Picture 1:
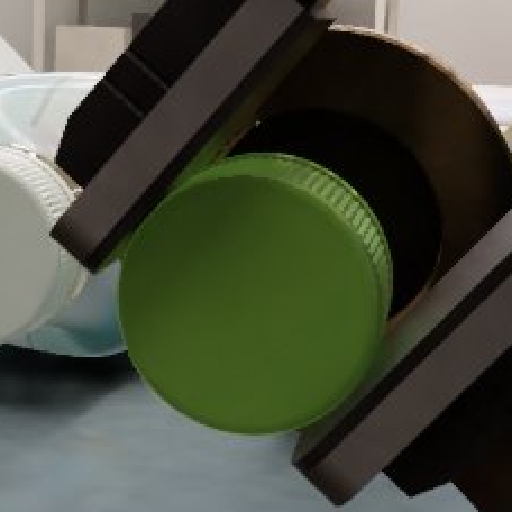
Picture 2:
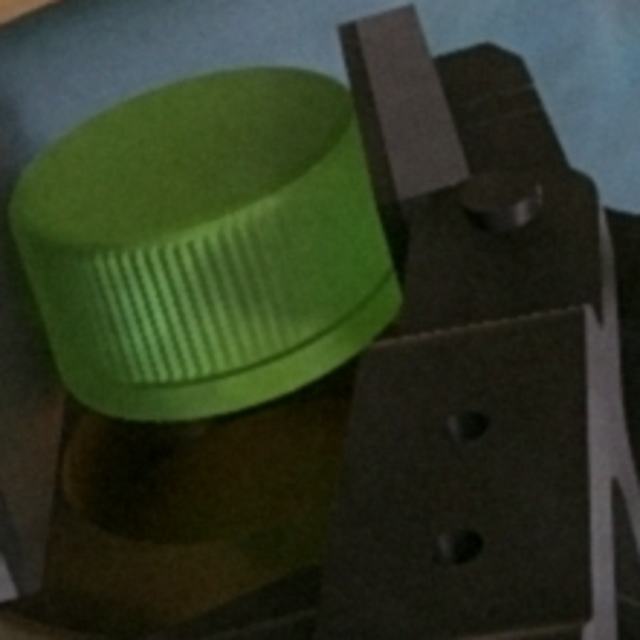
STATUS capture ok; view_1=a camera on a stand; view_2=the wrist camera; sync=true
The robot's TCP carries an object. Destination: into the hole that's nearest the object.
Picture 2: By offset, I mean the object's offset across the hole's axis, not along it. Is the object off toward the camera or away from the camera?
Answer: away from the camera
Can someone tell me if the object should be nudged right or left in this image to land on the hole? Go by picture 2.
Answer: It should be nudged left.
